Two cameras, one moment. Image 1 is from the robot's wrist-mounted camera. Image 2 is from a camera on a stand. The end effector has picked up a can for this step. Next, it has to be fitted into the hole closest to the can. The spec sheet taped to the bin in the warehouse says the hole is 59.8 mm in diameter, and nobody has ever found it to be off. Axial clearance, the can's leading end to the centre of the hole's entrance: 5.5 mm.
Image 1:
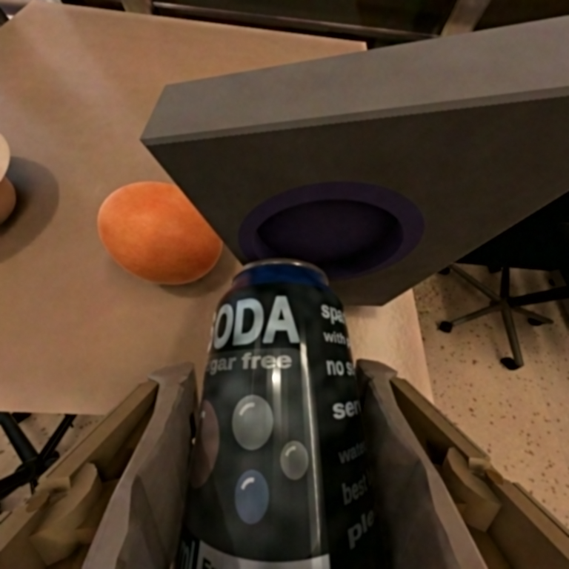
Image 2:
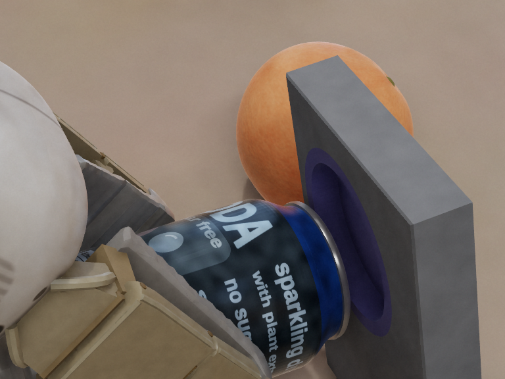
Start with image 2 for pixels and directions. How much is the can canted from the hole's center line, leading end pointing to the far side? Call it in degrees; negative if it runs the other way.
9
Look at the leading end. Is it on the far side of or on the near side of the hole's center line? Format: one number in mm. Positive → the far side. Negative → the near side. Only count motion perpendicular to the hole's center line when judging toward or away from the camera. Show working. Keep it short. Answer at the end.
Image 2: leading end at (315, 269), hole at (346, 242)
Image 1: leading end at (280, 285), hole at (321, 252)
Let g be the gap along the axis, d the offset away from image 2's camera, and s the offset downward in image 2
s ≈ 5.3 mm
In image 2 it looks 14.7 mm out along the axis: 0.96 g + 0.27 d = 14.7
In image 1 it looks -24.0 mm across the axis (right is positive): -0.78 d + 0.63 s = -24.0
Solving: g = 5.5 mm, d = 35.0 mm
So: 35.0
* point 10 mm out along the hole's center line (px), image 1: (322, 273)
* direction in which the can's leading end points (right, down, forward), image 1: [-0.01, -0.88, 0.47]
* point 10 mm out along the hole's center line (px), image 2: (321, 251)
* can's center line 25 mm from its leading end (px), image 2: (256, 288)
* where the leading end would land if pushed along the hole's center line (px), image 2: (328, 264)
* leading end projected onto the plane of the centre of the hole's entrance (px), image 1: (280, 276)
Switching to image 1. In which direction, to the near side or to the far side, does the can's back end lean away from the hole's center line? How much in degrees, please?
8° to the near side
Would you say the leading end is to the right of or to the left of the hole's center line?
left
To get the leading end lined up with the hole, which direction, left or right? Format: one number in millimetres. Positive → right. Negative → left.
20.1
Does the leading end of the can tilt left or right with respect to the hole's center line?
left
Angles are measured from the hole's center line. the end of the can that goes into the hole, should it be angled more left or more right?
right
